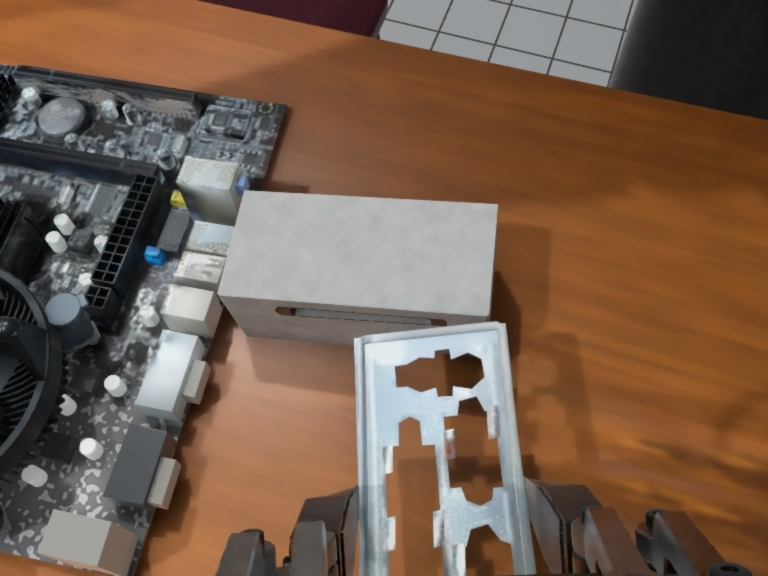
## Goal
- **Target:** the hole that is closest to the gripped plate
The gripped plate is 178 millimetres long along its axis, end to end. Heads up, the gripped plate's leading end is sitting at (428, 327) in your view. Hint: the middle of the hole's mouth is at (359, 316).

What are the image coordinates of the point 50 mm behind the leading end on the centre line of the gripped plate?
(440, 477)
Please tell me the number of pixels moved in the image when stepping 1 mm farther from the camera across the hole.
1.1
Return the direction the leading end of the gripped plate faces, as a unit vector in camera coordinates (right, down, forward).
[-0.04, -0.88, 0.48]
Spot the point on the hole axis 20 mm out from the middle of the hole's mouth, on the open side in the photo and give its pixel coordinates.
(350, 367)
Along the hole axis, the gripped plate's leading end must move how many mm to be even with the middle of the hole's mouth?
10.6 mm
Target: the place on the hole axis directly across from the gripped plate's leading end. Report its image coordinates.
(354, 342)
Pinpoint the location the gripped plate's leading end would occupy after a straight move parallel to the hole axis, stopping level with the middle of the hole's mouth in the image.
(432, 298)
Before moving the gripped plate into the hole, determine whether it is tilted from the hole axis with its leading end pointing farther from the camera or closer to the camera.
farther
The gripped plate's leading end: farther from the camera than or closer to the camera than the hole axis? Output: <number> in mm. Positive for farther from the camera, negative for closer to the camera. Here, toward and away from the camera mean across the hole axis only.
-23.2
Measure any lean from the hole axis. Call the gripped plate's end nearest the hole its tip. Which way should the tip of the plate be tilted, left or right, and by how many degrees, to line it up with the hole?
Right, 10 degrees
